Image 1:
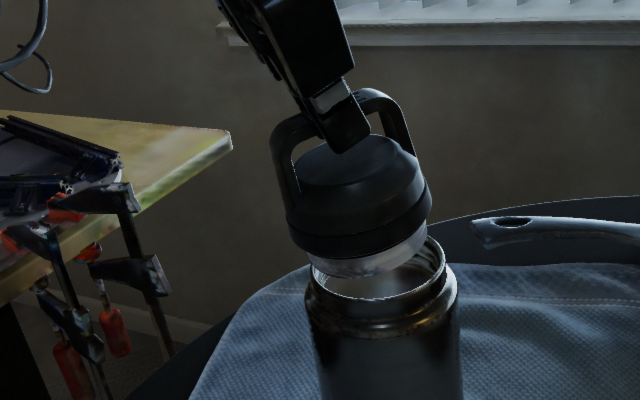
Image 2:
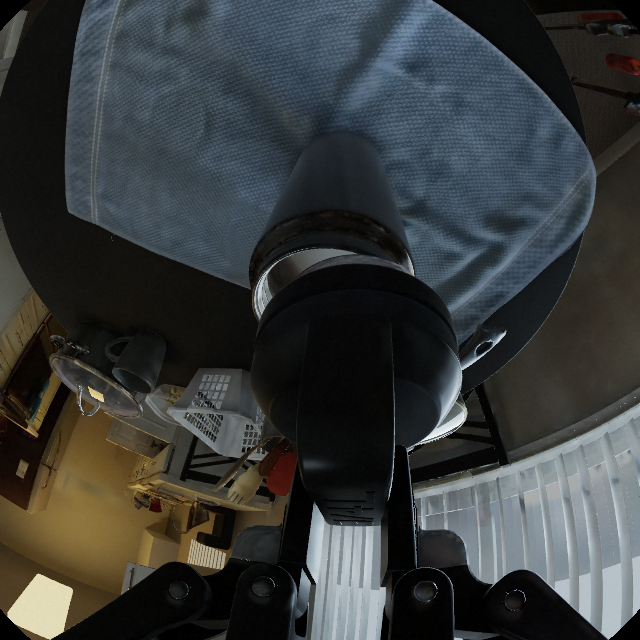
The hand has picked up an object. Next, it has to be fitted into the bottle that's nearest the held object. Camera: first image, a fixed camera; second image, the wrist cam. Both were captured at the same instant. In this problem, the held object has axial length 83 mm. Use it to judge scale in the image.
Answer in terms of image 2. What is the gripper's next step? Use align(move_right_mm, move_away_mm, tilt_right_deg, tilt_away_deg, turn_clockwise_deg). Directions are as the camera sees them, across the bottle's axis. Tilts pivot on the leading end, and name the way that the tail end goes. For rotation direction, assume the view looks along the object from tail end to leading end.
align(-12.3, 1.0, 1, 8, 0)
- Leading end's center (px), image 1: [367, 240]
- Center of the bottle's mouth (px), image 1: [376, 259]
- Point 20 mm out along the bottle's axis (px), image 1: [372, 228]
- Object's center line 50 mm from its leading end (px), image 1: [345, 162]
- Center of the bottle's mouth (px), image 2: [329, 313]
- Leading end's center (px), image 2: [355, 322]
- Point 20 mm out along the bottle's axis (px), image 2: [326, 347]
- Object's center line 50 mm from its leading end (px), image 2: [354, 419]
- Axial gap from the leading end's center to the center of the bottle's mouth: 6.0 mm
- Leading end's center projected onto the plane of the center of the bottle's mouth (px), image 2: [355, 312]
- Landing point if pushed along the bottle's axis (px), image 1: [368, 249]

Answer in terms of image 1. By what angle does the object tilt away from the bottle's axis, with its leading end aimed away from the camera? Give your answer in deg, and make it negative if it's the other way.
2

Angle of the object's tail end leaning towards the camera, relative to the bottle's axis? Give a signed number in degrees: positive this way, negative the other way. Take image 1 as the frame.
2

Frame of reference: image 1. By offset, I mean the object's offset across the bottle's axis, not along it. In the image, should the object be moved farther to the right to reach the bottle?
Yes

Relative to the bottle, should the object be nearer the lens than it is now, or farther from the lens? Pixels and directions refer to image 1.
Nearer
